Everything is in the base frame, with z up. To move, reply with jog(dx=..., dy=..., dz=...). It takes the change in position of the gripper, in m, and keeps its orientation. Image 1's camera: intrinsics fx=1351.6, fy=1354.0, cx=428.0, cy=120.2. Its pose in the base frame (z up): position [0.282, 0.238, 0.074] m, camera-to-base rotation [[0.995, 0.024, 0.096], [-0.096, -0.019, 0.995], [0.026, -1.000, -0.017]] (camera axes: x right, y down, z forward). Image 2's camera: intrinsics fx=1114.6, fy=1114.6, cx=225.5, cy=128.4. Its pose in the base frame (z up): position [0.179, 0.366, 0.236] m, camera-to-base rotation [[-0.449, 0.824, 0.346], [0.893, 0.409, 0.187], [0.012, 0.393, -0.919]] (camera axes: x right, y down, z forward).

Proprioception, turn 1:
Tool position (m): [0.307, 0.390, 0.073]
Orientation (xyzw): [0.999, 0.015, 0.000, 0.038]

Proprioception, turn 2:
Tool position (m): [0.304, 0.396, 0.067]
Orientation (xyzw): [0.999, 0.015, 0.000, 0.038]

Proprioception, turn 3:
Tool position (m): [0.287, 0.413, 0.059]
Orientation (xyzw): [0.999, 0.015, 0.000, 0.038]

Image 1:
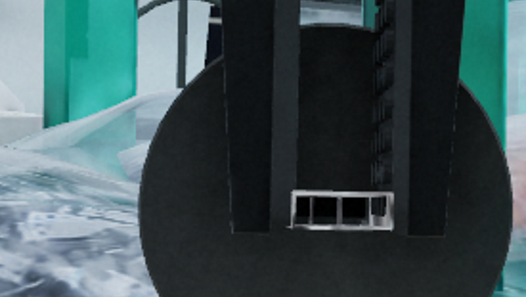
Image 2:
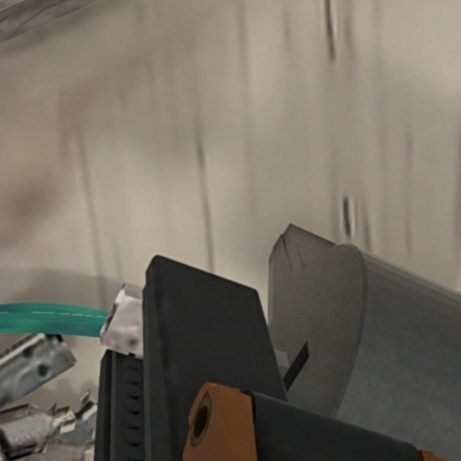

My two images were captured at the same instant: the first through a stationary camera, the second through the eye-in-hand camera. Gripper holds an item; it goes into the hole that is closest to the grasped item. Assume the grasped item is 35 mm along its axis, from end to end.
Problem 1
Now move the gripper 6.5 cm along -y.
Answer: jog(dx=0.000, dy=-0.065, dz=0.000)
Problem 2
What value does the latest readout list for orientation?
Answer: [0.999, 0.015, 0.000, 0.038]
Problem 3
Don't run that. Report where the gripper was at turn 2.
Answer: [0.304, 0.396, 0.067]
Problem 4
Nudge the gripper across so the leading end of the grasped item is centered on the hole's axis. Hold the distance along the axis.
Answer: jog(dx=0.001, dy=0.000, dz=0.000)
